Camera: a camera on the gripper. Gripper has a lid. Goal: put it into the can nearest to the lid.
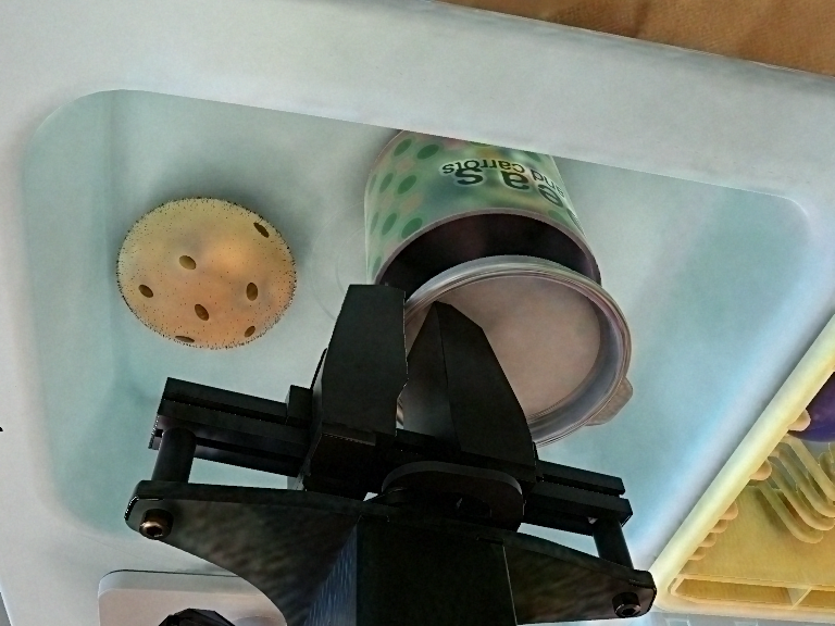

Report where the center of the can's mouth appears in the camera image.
(485, 308)
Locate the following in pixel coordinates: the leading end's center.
(498, 346)
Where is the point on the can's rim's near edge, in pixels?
(465, 217)
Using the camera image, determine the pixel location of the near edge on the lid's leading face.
(479, 257)
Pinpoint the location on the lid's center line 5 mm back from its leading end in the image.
(501, 359)
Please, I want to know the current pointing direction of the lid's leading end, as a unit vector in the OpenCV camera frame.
[-0.06, -0.62, 0.78]
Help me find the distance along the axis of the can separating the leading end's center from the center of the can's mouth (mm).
9.9 mm
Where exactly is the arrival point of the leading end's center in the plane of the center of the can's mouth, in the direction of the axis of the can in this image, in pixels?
(493, 322)
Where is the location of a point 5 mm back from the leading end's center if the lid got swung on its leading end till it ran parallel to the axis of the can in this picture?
(501, 359)
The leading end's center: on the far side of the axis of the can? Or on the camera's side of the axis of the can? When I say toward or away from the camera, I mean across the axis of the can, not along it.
far side
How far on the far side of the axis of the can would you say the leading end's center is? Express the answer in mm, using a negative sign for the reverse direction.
5.3
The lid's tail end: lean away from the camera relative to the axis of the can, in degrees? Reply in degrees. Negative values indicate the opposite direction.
-1.2
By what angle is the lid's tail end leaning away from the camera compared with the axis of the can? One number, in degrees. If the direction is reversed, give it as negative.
-1.2
